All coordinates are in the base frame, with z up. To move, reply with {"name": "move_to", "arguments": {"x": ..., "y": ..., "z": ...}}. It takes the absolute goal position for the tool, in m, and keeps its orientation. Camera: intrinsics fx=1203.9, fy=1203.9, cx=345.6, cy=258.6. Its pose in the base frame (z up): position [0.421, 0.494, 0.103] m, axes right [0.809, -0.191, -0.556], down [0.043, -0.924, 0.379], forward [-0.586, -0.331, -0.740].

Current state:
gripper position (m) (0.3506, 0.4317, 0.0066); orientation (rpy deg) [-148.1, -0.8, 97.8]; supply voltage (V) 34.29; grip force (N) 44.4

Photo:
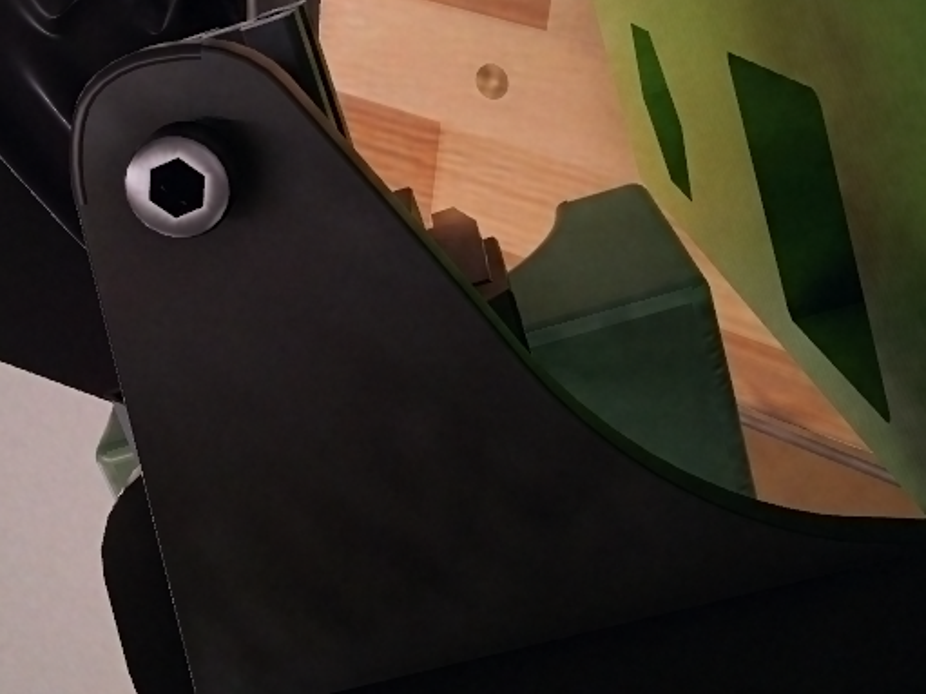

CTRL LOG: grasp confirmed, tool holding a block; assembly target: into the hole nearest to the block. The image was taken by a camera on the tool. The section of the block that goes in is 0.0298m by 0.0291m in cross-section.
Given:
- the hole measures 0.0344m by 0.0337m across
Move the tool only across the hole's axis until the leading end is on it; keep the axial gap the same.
{"name": "move_to", "arguments": {"x": 0.3468, "y": 0.4399, "z": 0.0026}}
